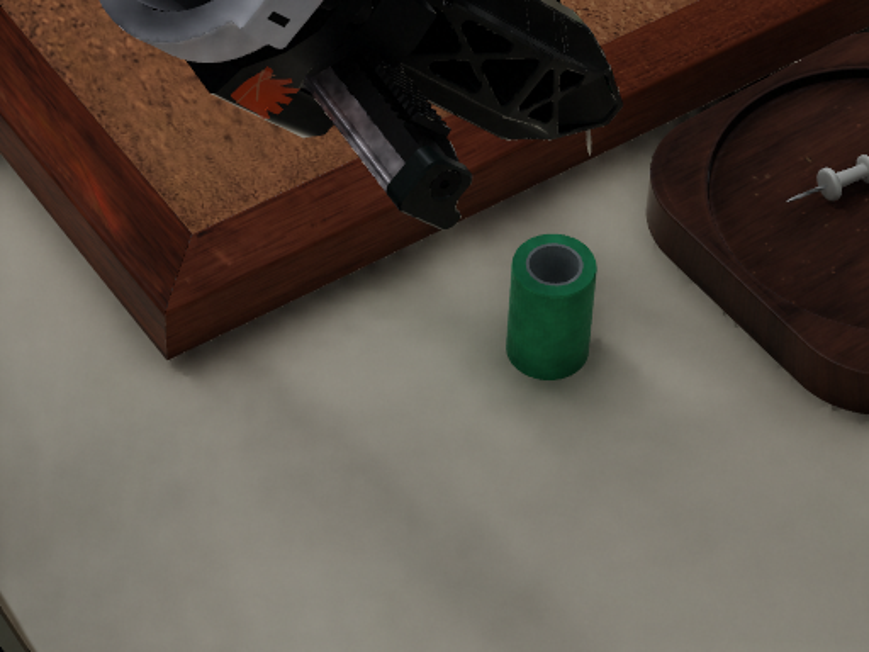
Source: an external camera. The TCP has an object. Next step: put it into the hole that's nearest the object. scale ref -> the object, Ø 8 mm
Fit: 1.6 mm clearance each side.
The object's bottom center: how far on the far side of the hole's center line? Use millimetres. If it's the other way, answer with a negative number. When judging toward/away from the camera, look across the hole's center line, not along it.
5.6
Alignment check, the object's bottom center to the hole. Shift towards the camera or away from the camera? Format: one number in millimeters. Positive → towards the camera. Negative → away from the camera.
5.6
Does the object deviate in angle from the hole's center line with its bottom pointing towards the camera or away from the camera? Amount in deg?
1 degree towards
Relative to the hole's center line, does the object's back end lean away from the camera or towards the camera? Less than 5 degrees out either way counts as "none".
none
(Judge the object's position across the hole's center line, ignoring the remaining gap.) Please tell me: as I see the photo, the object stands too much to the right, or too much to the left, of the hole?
Too much to the right
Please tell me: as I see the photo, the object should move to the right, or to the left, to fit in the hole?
To the left
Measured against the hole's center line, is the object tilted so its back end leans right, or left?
Left
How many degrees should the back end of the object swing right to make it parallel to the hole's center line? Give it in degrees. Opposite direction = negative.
6
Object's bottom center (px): [589, 155]
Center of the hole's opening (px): [554, 264]
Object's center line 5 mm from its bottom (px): [588, 138]
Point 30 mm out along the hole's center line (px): [562, 169]
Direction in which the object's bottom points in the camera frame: [0.08, 0.67, 0.73]
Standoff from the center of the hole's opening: 29.2 mm
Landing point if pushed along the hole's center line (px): [581, 247]
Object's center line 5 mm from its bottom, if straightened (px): [591, 138]
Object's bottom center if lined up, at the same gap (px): [562, 172]
